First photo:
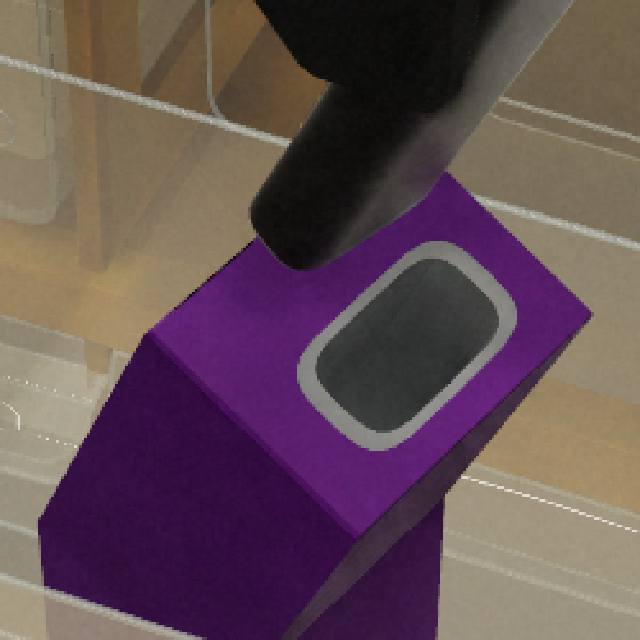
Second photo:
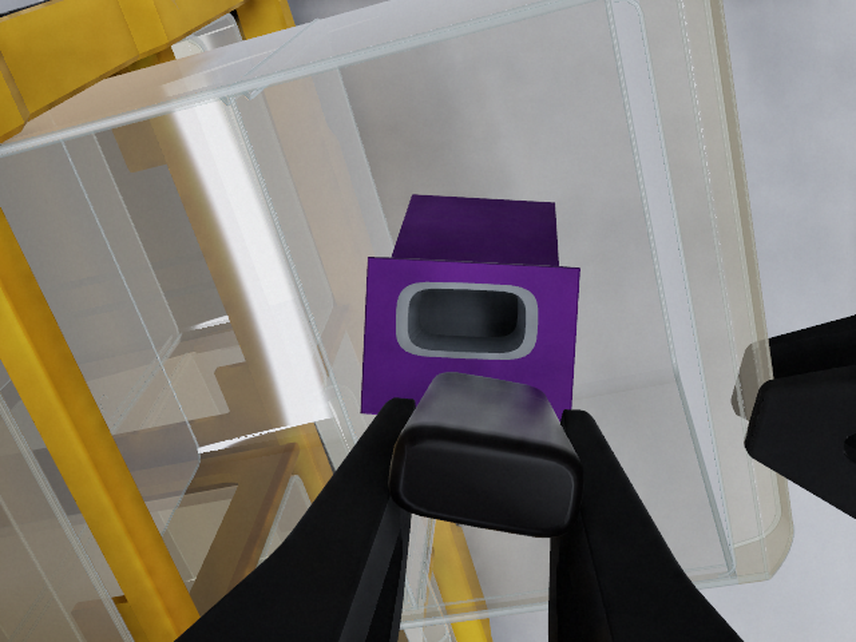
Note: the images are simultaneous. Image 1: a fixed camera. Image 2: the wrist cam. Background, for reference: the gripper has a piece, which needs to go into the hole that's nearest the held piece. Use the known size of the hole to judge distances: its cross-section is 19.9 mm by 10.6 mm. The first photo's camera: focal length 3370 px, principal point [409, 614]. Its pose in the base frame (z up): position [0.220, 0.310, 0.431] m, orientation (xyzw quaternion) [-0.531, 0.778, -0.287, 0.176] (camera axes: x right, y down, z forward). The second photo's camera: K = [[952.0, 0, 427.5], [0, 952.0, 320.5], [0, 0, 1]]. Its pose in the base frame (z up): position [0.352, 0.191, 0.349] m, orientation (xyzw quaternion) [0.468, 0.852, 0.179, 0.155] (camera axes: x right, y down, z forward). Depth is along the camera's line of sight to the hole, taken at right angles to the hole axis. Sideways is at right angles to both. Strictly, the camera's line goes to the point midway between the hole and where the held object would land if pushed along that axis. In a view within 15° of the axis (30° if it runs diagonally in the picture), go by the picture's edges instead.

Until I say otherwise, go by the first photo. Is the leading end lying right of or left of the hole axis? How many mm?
12.5 mm left
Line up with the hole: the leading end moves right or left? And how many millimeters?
12.5 mm right
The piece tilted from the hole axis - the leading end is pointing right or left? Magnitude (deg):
2° left
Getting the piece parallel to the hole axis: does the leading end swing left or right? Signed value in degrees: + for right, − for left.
2
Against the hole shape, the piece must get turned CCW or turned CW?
CCW
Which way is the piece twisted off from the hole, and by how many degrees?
Clockwise, 7°
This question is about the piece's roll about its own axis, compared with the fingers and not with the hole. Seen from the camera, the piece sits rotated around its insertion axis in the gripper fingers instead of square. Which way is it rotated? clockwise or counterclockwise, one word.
clockwise
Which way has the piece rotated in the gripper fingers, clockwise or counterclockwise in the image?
Clockwise
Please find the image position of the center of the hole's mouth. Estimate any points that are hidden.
[408, 343]
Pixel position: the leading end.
[336, 203]
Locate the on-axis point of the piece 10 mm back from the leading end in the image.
[374, 149]
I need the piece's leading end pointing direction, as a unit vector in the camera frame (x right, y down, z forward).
[-0.35, 0.36, 0.87]
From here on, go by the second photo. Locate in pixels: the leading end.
[487, 405]
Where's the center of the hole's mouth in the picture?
[466, 320]
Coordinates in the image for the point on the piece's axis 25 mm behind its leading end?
[486, 430]
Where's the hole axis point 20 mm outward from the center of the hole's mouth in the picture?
[464, 329]
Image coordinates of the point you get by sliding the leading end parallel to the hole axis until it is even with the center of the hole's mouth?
[486, 392]
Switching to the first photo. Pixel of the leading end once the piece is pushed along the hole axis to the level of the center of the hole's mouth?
[288, 278]
